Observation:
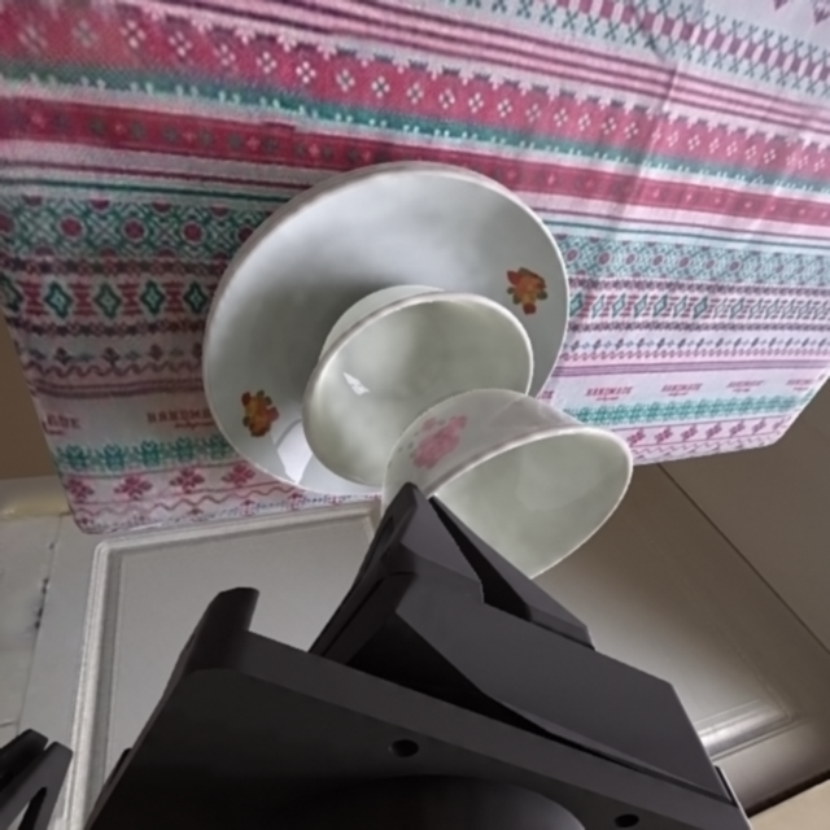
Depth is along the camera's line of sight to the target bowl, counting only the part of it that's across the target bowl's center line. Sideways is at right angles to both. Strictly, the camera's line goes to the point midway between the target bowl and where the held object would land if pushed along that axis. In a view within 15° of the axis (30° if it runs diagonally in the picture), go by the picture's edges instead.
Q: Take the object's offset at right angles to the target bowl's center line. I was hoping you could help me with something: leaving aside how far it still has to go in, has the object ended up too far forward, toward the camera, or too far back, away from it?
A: back
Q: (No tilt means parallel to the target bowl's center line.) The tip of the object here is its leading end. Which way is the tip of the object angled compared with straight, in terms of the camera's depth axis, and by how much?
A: Toward the camera, 4°
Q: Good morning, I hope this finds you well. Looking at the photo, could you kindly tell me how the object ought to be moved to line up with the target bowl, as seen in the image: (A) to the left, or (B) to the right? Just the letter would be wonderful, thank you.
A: A
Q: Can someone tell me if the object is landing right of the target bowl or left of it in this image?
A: It's landing right of it.
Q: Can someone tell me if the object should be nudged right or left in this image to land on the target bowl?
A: It should be nudged left.
